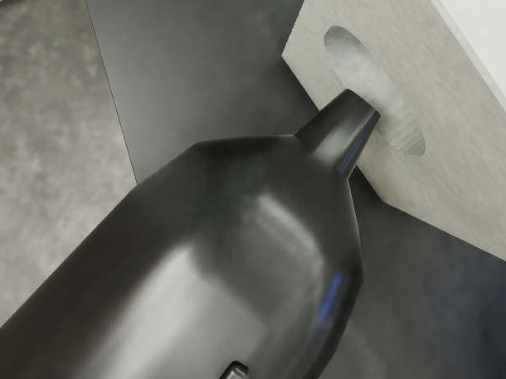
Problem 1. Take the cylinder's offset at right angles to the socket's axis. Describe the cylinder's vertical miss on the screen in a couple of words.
Too far down
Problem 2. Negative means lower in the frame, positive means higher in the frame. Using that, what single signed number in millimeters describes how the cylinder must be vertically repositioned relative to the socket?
+0.7 mm
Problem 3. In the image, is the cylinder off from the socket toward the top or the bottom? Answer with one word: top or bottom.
bottom
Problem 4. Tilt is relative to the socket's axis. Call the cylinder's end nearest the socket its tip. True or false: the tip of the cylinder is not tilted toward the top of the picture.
False
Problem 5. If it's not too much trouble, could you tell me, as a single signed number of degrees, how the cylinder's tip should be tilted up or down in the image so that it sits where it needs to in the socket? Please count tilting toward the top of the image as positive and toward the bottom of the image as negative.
-15°
